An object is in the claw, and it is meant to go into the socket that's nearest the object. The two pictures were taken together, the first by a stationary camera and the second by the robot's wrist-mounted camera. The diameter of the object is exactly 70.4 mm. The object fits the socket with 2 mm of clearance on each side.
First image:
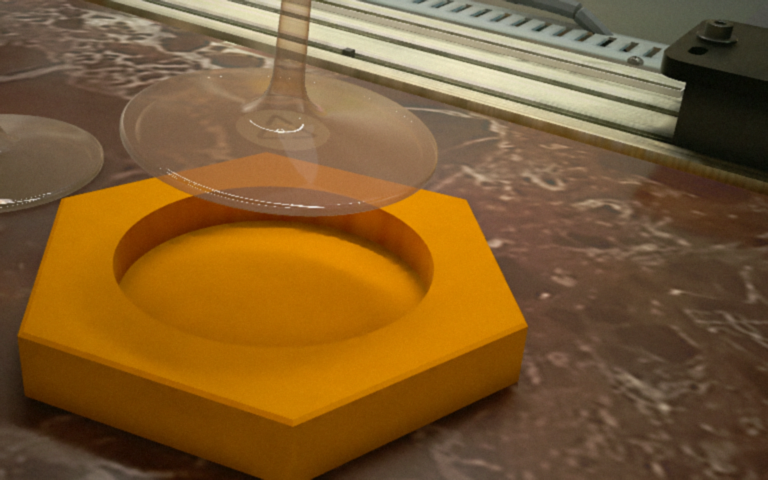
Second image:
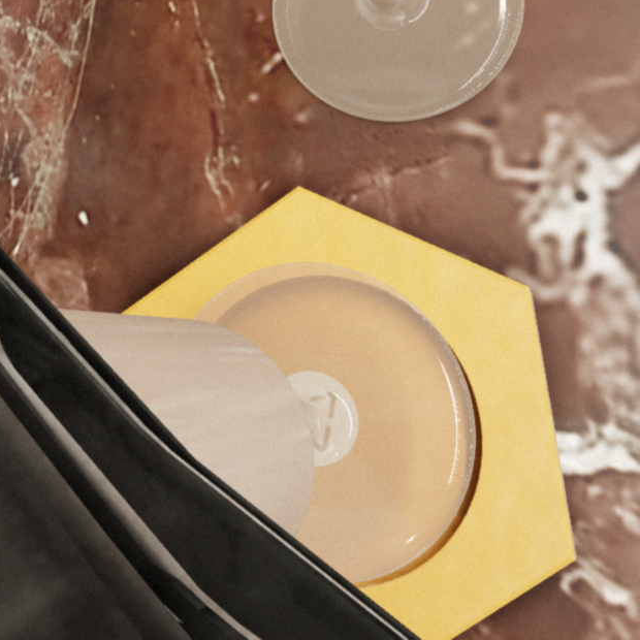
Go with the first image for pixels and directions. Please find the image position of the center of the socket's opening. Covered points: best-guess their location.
(276, 255)
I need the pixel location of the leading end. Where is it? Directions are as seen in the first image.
(282, 137)
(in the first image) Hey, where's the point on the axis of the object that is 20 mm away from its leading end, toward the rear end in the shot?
(291, 52)
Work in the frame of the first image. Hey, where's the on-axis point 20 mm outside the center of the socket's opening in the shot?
(278, 178)
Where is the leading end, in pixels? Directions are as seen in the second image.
(313, 417)
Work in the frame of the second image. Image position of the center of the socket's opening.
(324, 425)
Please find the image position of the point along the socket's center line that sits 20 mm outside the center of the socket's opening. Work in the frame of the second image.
(308, 423)
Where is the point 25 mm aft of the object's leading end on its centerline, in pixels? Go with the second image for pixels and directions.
(290, 423)
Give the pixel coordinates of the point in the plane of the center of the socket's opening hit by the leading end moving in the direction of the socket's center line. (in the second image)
(336, 421)
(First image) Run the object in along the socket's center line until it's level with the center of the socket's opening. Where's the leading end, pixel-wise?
(279, 248)
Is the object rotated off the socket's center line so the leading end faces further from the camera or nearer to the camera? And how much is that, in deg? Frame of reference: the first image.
further, 3°
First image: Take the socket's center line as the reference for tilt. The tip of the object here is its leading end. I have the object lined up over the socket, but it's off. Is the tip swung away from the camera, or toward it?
Away from the camera.
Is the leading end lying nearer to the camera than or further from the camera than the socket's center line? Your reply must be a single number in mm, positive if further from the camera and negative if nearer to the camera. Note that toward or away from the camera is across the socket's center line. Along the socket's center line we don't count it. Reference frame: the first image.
3
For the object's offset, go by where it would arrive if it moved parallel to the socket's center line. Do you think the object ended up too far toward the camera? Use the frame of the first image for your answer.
No
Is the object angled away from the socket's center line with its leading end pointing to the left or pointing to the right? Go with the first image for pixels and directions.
left
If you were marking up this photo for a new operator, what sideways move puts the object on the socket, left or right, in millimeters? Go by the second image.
Left, 3 mm
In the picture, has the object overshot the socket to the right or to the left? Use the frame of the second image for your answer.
It has overshot to the right.
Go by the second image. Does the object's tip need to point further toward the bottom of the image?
Yes
